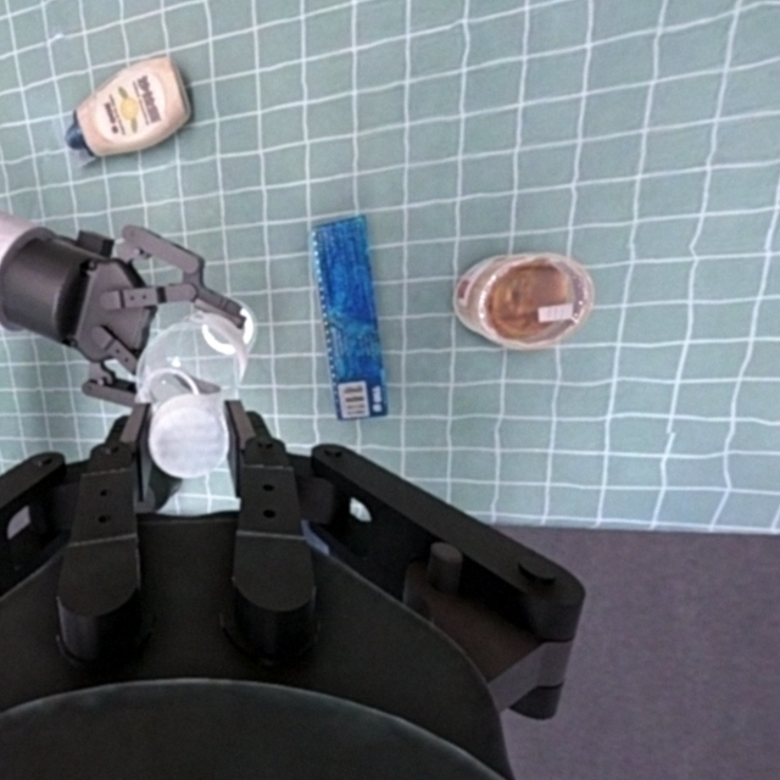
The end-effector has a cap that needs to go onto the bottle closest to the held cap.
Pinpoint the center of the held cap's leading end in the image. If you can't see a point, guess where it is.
(188, 427)
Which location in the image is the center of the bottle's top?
(160, 407)
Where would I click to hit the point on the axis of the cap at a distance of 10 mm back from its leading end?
(188, 440)
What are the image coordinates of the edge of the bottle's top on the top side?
(160, 381)
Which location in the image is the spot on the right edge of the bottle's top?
(188, 410)
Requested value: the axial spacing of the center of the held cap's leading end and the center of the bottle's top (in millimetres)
19
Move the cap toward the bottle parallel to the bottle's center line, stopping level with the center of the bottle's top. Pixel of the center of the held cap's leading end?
(198, 409)
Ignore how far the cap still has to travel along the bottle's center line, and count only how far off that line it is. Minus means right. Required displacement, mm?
18 mm
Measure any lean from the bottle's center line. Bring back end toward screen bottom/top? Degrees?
Toward screen top, 4°
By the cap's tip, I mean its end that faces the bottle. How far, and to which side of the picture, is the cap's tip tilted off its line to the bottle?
15° to the left
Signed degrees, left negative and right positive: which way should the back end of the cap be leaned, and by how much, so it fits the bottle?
-15°
